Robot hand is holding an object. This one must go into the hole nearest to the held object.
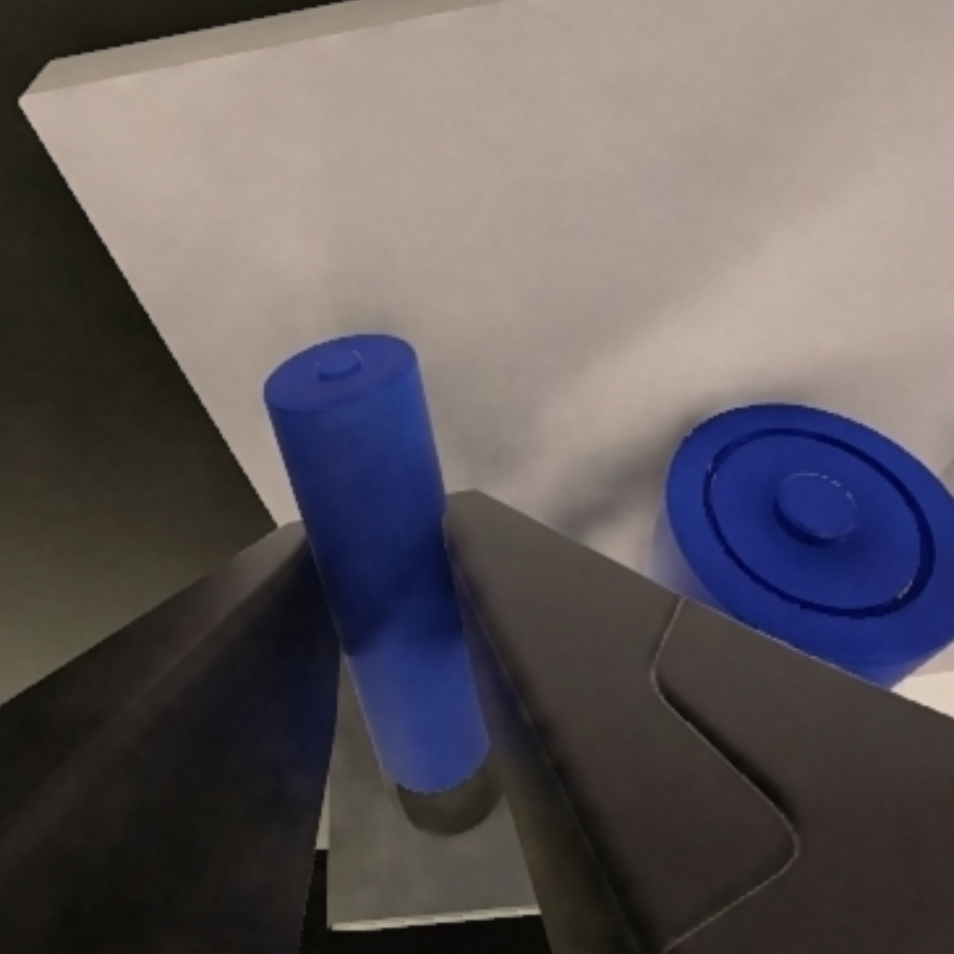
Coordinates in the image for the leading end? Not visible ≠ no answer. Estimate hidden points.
[433, 730]
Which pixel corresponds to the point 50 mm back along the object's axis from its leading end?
[337, 366]
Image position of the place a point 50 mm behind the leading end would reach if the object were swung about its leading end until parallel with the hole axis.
[335, 550]
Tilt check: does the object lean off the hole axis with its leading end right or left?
right
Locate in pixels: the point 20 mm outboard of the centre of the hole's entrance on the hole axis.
[421, 711]
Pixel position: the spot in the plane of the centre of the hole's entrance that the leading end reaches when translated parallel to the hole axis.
[443, 748]
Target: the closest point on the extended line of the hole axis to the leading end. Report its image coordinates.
[432, 731]
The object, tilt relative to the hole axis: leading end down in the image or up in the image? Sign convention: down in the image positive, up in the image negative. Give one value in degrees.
+22
